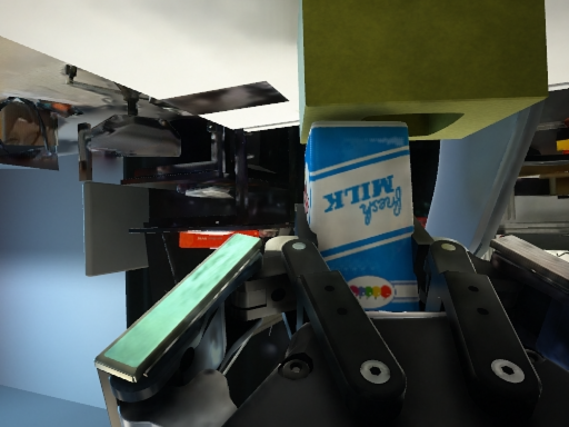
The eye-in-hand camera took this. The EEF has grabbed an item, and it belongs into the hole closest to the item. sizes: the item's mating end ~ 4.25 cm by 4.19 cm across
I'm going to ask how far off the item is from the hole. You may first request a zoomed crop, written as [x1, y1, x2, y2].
[170, 50, 500, 380]
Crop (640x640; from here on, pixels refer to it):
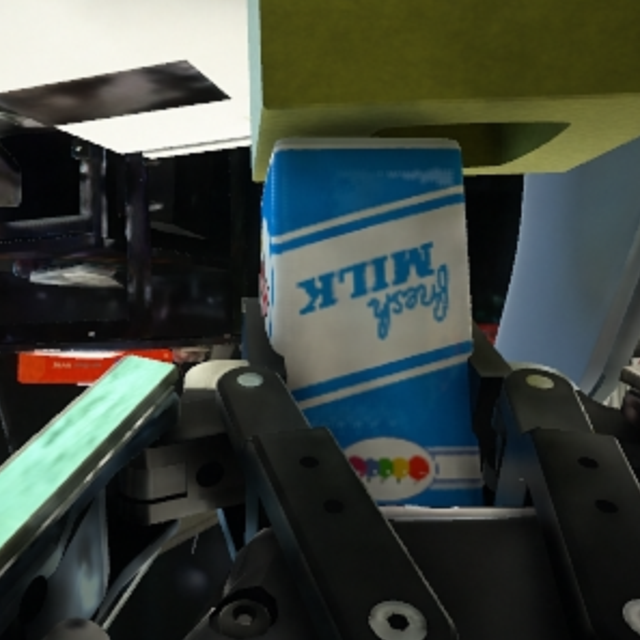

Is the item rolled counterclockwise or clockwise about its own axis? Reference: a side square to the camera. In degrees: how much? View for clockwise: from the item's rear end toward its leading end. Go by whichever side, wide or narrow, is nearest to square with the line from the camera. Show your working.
Across its leading end, its midline runs from (267,170) to (433,171)
Square to the camera, that would run from (267,176) to (437,164)
So it's rolled about 11° clockwise
Answer: Clockwise, 11°

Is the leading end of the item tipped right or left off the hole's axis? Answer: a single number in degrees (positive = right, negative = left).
-1

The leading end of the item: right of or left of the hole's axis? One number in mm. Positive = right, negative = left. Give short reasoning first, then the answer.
Leading end at (350,170), hole at (448,149)
Gap along the axis ≈ 4.6 mm
Pushed straight in, it lands at (349,151)
Its miss has a component of 98.3 px left
Scale that way ≈ 4.5 px/mm
Offset = 98.3 / 4.5 = 21.8 mm
Answer: -21.8

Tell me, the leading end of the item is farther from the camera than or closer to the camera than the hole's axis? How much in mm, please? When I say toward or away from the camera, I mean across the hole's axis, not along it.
Closer, 6.6 mm

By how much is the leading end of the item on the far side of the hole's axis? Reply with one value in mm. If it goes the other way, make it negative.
-6.6

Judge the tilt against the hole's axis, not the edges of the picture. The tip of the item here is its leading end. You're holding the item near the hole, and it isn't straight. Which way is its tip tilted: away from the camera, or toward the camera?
away

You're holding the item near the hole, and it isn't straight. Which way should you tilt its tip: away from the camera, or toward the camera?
toward

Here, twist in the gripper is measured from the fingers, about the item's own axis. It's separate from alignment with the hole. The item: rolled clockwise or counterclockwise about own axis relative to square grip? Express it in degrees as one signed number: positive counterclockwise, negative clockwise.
0

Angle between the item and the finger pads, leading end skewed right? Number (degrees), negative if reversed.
0

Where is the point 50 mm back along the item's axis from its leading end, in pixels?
(358,389)

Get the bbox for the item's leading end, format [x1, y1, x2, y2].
[261, 133, 462, 200]

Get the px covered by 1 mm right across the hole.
4.6

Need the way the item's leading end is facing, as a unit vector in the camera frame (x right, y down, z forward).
[0.00, -0.98, 0.18]
